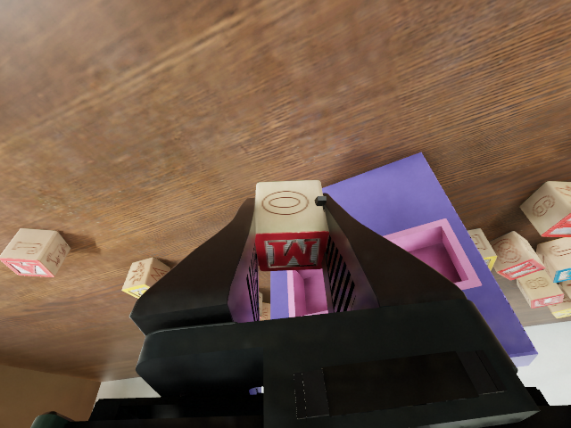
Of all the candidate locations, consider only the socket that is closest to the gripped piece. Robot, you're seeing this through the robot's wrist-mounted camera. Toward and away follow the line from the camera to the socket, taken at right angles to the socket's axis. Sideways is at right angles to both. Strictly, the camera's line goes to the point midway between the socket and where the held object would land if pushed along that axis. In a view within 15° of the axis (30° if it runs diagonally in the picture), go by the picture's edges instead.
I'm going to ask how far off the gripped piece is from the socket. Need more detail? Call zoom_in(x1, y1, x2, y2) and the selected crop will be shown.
zoom_in(200, 170, 390, 360)
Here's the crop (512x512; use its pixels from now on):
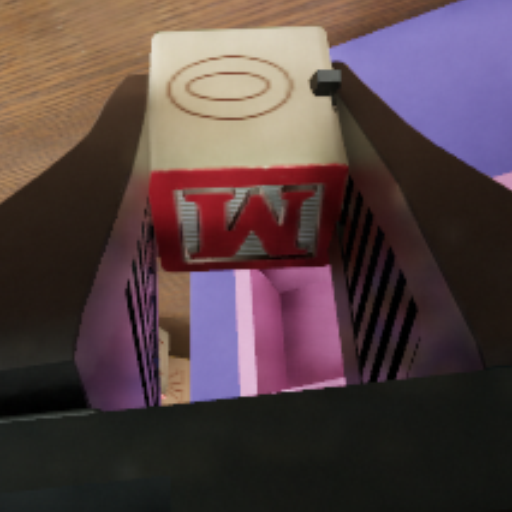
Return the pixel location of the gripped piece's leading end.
(244, 199)
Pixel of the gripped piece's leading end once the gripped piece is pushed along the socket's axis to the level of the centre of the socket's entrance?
(316, 283)
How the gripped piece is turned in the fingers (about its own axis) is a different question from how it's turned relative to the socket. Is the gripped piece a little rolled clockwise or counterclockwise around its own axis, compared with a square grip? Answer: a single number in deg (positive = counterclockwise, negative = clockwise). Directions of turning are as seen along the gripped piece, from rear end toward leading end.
0.1
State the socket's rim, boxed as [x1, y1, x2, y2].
[249, 226, 404, 396]
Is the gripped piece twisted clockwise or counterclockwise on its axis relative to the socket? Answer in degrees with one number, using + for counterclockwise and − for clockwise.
-0.2
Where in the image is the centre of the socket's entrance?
(319, 308)
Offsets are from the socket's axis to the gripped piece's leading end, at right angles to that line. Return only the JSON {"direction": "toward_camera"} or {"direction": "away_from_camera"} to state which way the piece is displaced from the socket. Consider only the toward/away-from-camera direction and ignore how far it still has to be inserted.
{"direction": "away_from_camera"}
